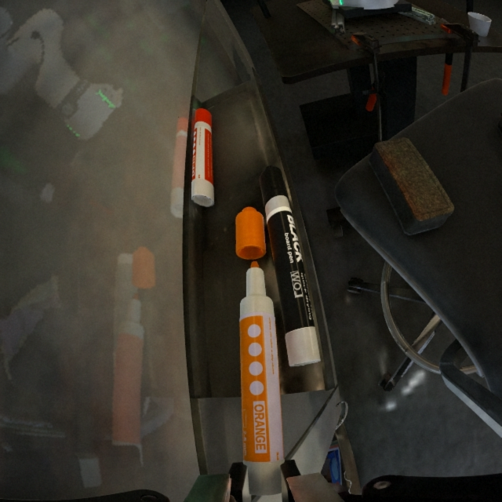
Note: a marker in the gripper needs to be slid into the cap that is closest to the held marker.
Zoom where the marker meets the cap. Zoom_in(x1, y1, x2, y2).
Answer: zoom_in(190, 210, 310, 330)
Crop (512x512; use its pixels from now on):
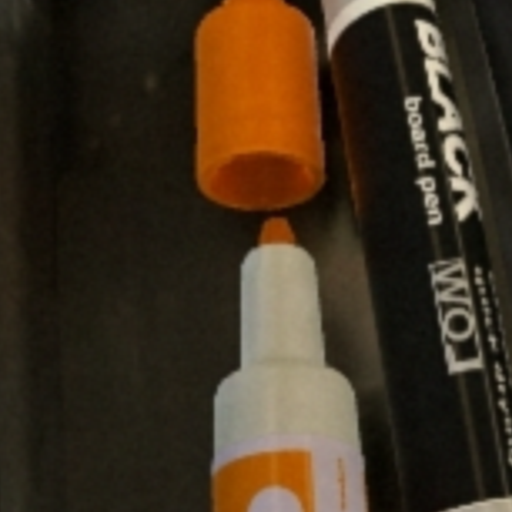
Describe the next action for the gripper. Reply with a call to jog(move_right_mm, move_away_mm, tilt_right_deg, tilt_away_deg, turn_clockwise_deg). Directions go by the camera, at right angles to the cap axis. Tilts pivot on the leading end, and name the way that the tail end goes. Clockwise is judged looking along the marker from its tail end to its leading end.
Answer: jog(-1.9, 5.0, 0, 10, 0)
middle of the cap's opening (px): (260, 182)
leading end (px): (275, 221)
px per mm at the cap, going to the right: 7.2
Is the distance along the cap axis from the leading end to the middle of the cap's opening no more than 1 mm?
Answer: no
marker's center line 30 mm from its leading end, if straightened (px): (283, 443)
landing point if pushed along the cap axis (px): (274, 164)
